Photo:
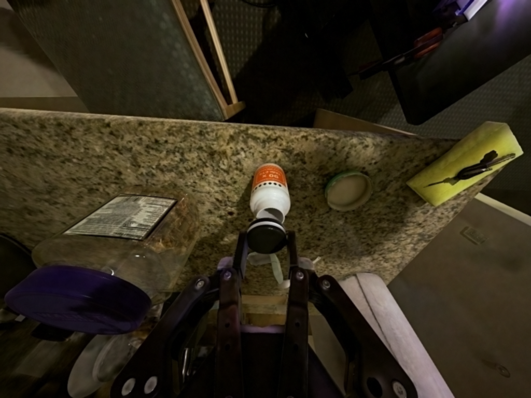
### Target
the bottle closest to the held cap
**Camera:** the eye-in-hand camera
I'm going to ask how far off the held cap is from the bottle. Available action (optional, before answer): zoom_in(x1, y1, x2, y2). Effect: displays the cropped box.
zoom_in(230, 170, 330, 270)
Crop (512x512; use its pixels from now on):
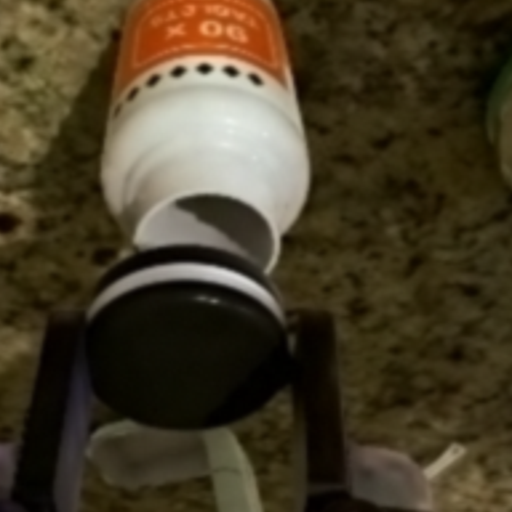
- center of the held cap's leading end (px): (185,315)
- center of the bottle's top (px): (206,247)
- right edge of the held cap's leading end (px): (283,315)
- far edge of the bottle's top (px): (206,299)
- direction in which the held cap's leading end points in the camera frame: [0.00, -0.58, 0.82]
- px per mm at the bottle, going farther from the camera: 3.5
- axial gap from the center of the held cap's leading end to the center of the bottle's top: 15.2 mm
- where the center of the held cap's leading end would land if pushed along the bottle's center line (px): (185,265)
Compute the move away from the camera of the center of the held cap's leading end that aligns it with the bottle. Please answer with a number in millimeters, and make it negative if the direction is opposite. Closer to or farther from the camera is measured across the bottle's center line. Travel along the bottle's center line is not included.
-5.2
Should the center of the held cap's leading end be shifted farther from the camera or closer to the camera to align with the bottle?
closer
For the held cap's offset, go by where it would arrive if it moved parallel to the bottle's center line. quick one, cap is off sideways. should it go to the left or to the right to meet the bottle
to the right
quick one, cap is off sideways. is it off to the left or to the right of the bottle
to the left
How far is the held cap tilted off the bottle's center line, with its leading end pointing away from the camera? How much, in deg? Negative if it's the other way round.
-0.9
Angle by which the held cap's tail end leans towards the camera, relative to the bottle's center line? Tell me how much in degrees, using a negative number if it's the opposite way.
-0.9
